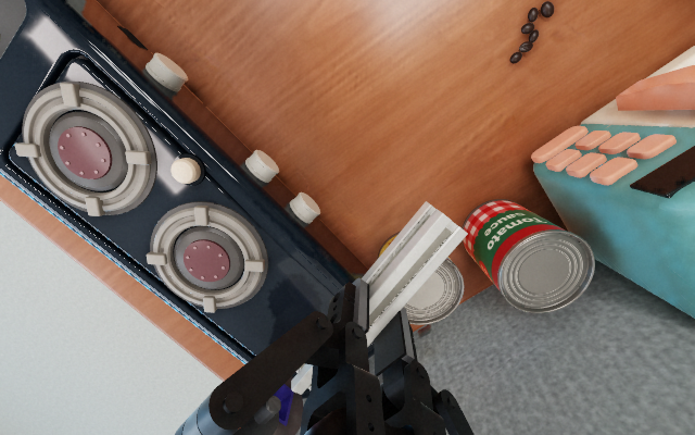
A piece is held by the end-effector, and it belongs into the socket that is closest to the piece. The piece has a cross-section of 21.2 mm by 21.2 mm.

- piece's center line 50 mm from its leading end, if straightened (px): (364, 337)
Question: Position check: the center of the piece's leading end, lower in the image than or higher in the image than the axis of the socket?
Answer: lower
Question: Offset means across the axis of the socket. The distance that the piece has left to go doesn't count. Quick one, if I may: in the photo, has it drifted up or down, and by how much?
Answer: Down, 2.9 mm
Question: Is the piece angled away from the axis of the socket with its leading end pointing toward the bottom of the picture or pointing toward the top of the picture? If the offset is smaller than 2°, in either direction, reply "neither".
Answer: down
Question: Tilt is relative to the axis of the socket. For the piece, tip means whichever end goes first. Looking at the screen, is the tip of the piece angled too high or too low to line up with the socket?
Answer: Too low
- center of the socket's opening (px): (276, 397)
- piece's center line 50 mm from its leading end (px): (354, 324)
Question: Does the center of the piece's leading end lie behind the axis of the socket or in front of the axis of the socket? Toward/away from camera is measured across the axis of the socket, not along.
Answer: in front
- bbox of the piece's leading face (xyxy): [290, 362, 320, 402]
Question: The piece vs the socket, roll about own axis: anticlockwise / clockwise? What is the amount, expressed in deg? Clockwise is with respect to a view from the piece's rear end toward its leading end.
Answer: anticlockwise, 10.7°
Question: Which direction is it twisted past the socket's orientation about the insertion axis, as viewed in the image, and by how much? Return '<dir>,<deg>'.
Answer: counterclockwise,10.7
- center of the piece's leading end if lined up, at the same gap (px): (309, 372)
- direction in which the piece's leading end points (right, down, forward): [-0.61, 0.77, 0.17]
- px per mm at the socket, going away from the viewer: 1.1
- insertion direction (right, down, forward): [-0.73, 0.64, 0.23]
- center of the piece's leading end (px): (305, 381)
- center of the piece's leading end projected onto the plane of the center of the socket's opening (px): (270, 407)
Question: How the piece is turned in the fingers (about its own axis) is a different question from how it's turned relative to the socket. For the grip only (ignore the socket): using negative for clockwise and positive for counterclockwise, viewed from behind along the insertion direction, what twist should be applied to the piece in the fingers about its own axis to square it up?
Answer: -8.1°
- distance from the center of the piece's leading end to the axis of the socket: 8.9 mm
